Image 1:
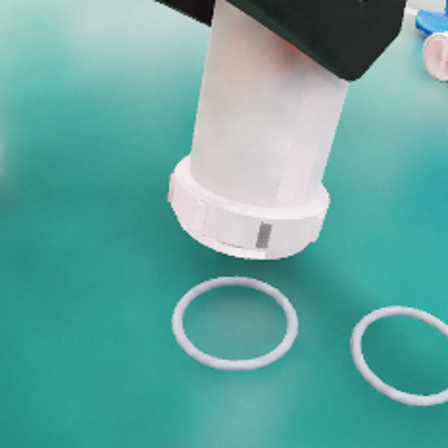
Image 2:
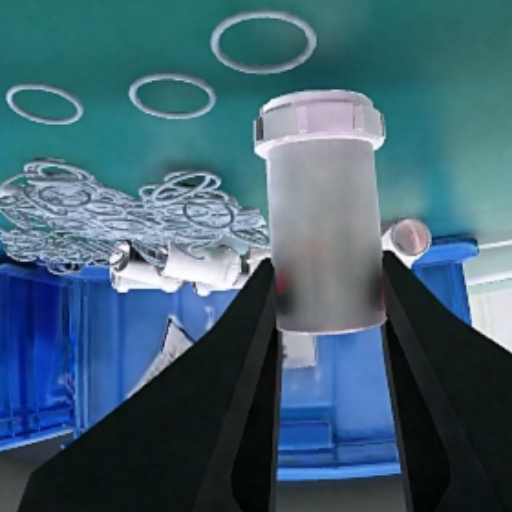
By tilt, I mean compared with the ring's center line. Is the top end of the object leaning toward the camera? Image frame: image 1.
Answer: No
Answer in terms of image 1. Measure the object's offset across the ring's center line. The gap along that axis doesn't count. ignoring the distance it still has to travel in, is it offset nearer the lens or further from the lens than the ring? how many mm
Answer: further from the lens, 15.7 mm
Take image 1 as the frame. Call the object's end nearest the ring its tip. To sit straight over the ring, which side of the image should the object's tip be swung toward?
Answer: Right
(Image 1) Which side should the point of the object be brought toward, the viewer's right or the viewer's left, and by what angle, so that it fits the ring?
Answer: The viewer's right, 8°
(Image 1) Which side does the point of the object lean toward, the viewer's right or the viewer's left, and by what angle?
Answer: The viewer's left, 8°
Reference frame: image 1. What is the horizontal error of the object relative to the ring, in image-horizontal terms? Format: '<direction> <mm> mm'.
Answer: right 0.7 mm
